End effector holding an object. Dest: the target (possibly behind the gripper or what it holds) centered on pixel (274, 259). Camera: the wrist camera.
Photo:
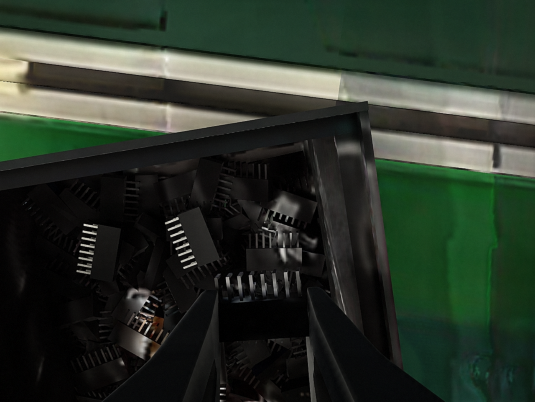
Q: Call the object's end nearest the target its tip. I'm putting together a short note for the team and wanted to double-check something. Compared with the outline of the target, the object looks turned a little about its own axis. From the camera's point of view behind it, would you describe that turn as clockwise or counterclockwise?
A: Counterclockwise
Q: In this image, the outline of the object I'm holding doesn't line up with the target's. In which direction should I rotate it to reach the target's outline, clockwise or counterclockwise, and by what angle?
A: Clockwise, 5°.
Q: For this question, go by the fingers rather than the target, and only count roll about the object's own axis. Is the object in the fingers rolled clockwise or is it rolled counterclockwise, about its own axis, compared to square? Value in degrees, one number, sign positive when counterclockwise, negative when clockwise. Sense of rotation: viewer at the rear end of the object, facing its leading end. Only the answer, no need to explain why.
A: +5
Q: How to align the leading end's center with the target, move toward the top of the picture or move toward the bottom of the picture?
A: down
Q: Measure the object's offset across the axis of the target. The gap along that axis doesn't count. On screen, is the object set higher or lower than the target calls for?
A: higher
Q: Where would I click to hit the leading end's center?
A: (261, 301)
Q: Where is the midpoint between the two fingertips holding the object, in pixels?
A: (262, 309)
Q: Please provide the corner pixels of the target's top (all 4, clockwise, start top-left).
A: (245, 248), (301, 247), (302, 270), (246, 271)
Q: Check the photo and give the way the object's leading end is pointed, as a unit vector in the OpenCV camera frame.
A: [0.11, -0.09, 0.99]
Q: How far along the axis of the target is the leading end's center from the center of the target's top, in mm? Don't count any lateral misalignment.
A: Hard to tell when looking along the axis: probably 67 to 88 mm. A side view would settle it.
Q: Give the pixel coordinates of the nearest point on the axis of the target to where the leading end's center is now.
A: (277, 339)
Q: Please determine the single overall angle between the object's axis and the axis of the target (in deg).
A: 6°
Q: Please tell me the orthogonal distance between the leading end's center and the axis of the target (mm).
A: 9.5 mm
